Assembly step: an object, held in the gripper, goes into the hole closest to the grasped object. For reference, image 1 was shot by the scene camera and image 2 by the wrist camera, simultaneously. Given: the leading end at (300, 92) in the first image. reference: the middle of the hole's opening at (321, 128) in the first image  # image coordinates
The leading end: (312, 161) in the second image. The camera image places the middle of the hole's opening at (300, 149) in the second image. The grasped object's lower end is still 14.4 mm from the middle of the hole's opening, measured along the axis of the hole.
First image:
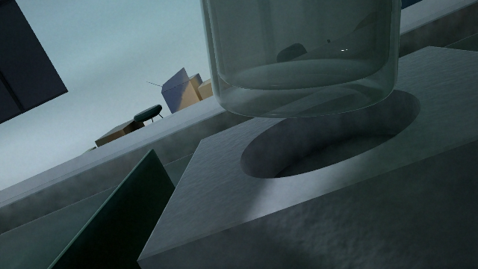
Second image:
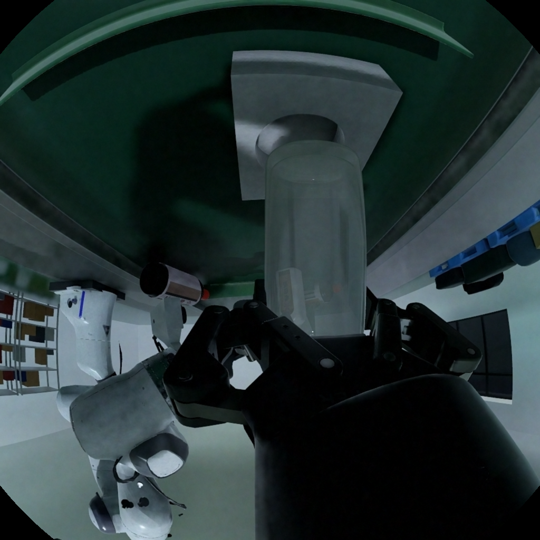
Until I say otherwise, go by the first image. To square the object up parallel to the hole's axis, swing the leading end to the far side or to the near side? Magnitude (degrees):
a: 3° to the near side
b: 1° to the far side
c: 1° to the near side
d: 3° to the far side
a

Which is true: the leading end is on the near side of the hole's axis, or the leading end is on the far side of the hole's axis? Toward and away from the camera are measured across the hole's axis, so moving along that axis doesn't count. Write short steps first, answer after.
The first image: leading end at (300, 92), hole at (321, 128)
The second image: leading end at (312, 161), hole at (300, 149)
Let g be the gap along the axis, d the offset away from the first image's camera, and s the offset to the right in the first image
s ≈ -2.3 mm
In the first image it looks 15.6 mm out along the axis: 0.95 g + 0.32 d = 15.6
In the second image it looks 6.4 mm across the axis (right is positive): 0.94 d - 0.33 s = 6.4
Solving: g = 14.4 mm, d = 6.0 mm
Final answer: far side

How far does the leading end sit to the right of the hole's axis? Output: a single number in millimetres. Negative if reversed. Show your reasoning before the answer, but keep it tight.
Leading end at (300, 92), hole at (321, 128)
Gap along the axis ≈ 14.4 mm
Pushed straight in, it lands at (313, 125)
Its miss has a component of 6.2 px left
Scale that way ≈ 2.68 px/mm
Offset = 6.2 / 2.68 = 2.3 mm
Final answer: -2.3

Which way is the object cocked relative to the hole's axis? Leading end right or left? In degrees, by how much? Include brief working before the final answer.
Leading end at (300, 92)
20 mm back along its center line: (297, 38)
If it were straight, that would be at (280, 42)
The difference has a component of 17.4 px right
At about 2.83 px/mm, that's 17.4 / 2.83 = 6.1 mm
Its tail end leans asin(6.1 / 20) = 18° that way, so its leading end points left
Final answer: 18° left
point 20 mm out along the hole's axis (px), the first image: (301, 79)
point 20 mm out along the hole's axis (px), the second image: (304, 168)
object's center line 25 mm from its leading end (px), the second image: (313, 194)
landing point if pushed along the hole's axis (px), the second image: (308, 147)
